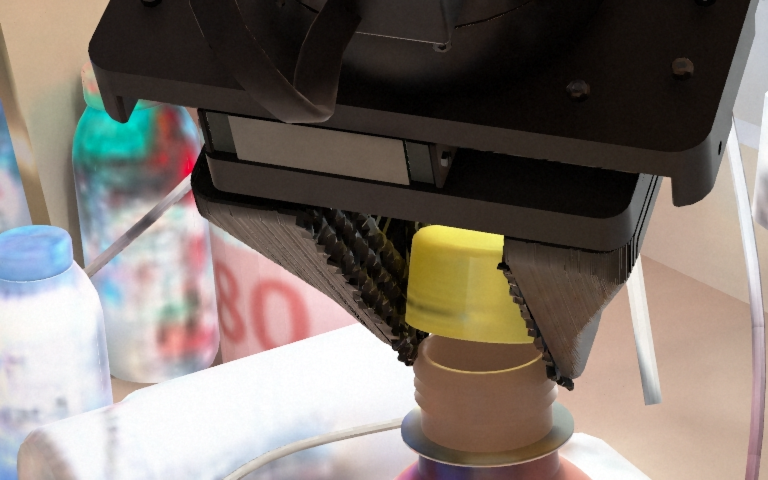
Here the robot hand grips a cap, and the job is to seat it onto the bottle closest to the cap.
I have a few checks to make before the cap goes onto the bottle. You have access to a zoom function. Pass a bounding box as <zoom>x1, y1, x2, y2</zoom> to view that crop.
<zoom>400, 220, 640, 460</zoom>
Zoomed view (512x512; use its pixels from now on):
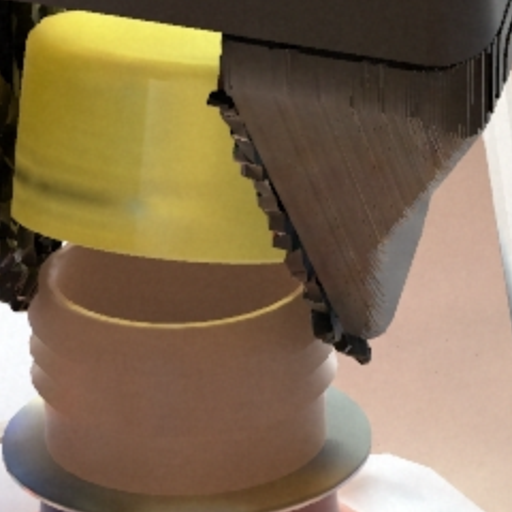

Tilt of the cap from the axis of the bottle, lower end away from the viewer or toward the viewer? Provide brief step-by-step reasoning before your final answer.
If it were straight, the cap would be seen about 67° from end-on
It's seen about 78° from end-on
Its rear end leans 78 - 67 = 11° away from the viewer, so its lower end points toward the viewer
So: toward

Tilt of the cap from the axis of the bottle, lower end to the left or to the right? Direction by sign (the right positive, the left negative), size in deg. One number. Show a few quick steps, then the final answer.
Lower end at x=183, y=226
10 mm back along its center line: x=192, y=113
If it were straight, that would be at x=179, y=119
The difference has a component of 13.7 px to the right
At about 11.59 px/mm, that's 13.7 / 11.59 = 1.2 mm
Its rear end leans asin(1.2 / 10) = 7° that way, so its lower end points to the left
So: -7

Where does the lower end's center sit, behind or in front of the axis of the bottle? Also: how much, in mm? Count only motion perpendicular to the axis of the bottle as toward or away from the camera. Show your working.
Lower end at x=183, y=226, bottle at x=180, y=272
Gap along the axis ≈ 5.9 mm
Pushed straight on, it lands at x=185, y=288
Its miss has a component of 15.9 px toward the viewer
Scale that way ≈ 4.6 px/mm
Offset = 15.9 / 4.6 = 3.5 mm
So: 3.5 mm in front
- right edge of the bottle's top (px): x=324, y=267
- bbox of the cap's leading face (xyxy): [7, 189, 359, 264]
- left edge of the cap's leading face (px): x=7, y=212
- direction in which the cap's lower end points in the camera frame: [-0.07, 0.98, 0.17]
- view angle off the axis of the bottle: 66 degrees
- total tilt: 13 degrees
